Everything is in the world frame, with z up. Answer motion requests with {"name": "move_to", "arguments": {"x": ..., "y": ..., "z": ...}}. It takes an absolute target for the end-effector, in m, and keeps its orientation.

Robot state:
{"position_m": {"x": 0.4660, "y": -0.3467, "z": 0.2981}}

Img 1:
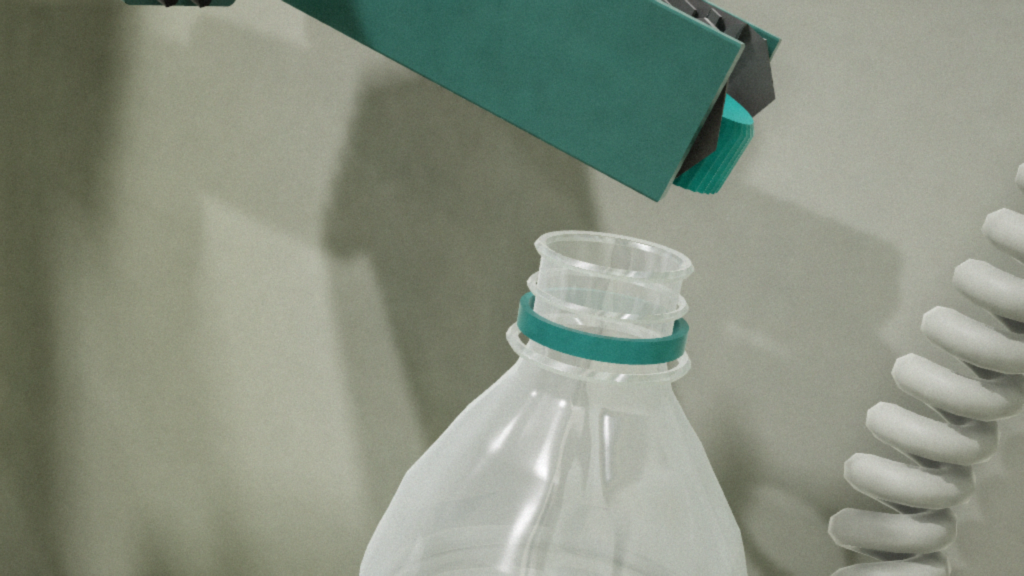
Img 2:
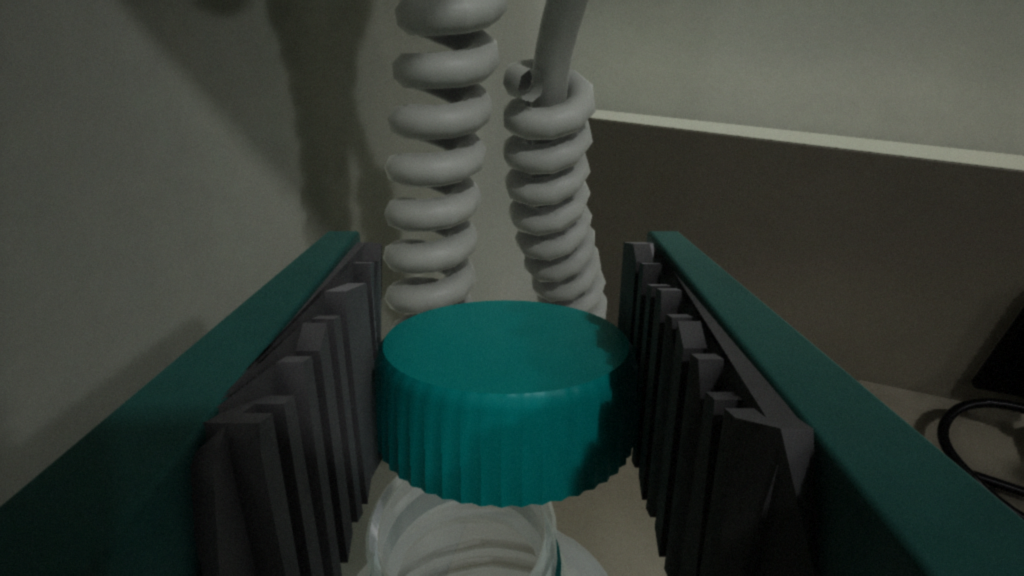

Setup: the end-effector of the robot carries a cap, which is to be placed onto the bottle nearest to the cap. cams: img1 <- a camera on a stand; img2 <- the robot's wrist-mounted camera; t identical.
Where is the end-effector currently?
{"x": 0.4660, "y": -0.3467, "z": 0.2981}
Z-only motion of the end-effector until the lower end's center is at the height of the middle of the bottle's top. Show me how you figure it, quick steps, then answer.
Now at {"x": 0.4660, "y": -0.3467, "z": 0.2981}
Move by {"x": 0.0000, "y": 0.0000, "z": -0.0204}
x: 0.4660 + 0.0000 = 0.4660
y: -0.3467 + 0.0000 = -0.3467
z: 0.2981 - 0.0204 = 0.2777
Answer: {"name": "move_to", "arguments": {"x": 0.4660, "y": -0.3467, "z": 0.2777}}
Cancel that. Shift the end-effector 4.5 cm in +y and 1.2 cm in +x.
{"name": "move_to", "arguments": {"x": 0.4780, "y": -0.3017, "z": 0.2981}}
